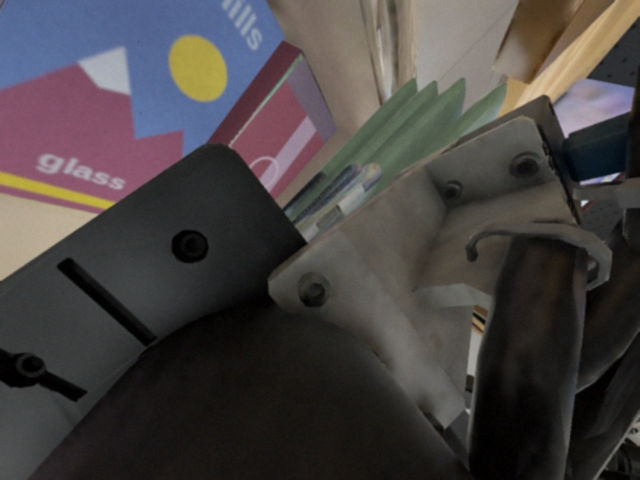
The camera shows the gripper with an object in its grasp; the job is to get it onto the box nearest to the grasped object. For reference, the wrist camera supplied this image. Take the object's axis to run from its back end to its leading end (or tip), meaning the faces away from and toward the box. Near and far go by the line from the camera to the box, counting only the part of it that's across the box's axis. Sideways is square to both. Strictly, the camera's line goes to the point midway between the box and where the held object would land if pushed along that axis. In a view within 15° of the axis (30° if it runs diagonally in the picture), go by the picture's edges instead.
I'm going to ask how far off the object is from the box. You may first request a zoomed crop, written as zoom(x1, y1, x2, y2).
zoom(200, 0, 590, 390)
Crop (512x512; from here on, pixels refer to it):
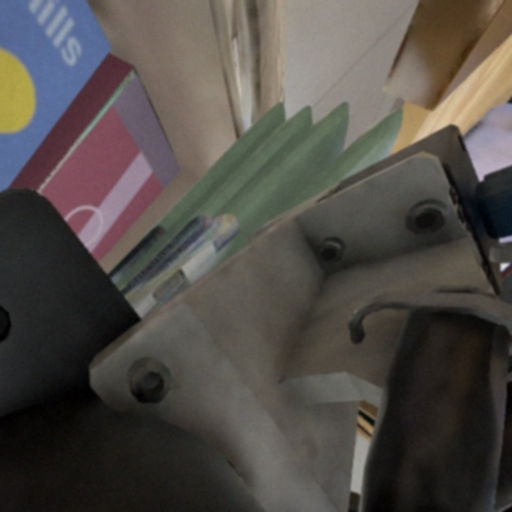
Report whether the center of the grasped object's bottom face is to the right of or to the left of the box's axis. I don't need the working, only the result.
right
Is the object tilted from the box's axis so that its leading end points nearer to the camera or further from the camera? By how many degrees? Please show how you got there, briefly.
If it were straight, the object would be seen about 63° from end-on
It's seen about 59° from end-on
Its back end leans 63 - 59 = 4° nearer to the camera, so its leading end points further from the camera
So: further, 4 degrees
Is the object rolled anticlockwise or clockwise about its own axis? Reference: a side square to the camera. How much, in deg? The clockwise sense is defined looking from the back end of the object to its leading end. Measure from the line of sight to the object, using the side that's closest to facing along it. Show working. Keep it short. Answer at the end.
Across its leading end, its midline runs from (64, 378) to (272, 172)
Square to the camera, that would run from (71, 379) to (272, 164)
So it's rolled about 4° clockwise
So: clockwise, 4 degrees
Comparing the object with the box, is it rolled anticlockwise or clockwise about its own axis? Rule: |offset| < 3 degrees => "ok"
clockwise
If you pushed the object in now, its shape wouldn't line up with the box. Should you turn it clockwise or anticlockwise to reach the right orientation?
Turn it anticlockwise.
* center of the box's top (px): (81, 224)
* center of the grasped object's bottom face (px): (166, 278)
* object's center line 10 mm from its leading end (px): (176, 287)
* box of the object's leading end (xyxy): [6, 101, 272, 384]
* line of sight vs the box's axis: 45 degrees
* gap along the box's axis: 81.0 mm
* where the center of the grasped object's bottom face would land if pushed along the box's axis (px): (98, 211)
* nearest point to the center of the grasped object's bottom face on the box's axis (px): (147, 293)
